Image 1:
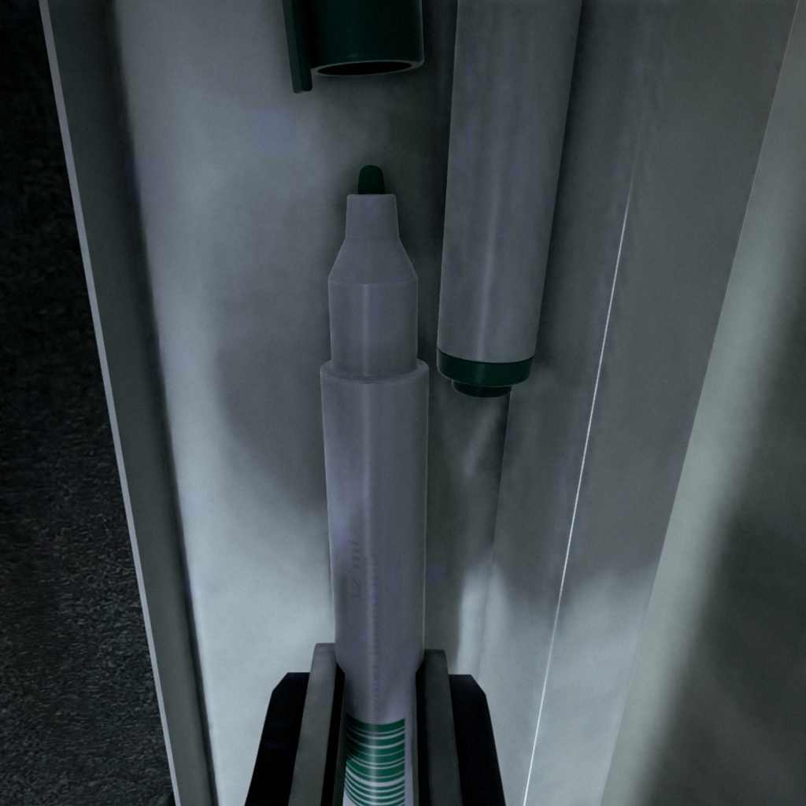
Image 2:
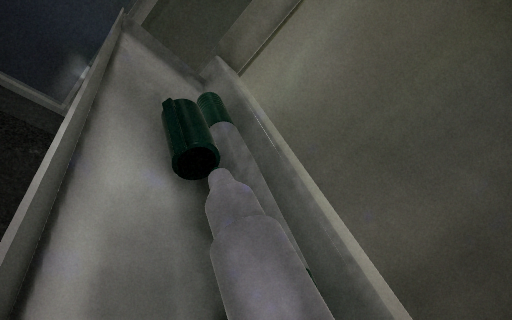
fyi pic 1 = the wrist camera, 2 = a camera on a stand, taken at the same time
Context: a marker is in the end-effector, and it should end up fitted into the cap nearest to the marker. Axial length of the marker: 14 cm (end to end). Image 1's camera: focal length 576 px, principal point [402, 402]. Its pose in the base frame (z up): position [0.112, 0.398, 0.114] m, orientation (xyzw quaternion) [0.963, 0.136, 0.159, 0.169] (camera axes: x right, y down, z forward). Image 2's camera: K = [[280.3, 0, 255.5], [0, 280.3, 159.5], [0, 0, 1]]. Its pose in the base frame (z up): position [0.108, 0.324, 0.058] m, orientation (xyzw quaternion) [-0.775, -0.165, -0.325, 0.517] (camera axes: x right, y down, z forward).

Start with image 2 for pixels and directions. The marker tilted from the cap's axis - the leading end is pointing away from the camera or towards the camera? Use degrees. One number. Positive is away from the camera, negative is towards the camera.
6

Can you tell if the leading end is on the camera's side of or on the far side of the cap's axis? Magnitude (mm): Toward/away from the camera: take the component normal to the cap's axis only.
5.9 mm to the camera's side

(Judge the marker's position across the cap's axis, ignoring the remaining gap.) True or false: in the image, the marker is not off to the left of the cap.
True
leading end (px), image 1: [370, 165]
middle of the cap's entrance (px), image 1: [364, 68]
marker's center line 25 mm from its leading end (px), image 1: [373, 335]
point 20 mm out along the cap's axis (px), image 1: [375, 210]
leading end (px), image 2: [216, 169]
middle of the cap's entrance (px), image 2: [197, 162]
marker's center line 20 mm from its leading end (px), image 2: [234, 213]
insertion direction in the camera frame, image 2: [-0.35, -0.61, 0.70]
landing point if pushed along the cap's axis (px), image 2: [206, 145]
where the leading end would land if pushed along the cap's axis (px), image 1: [362, 61]
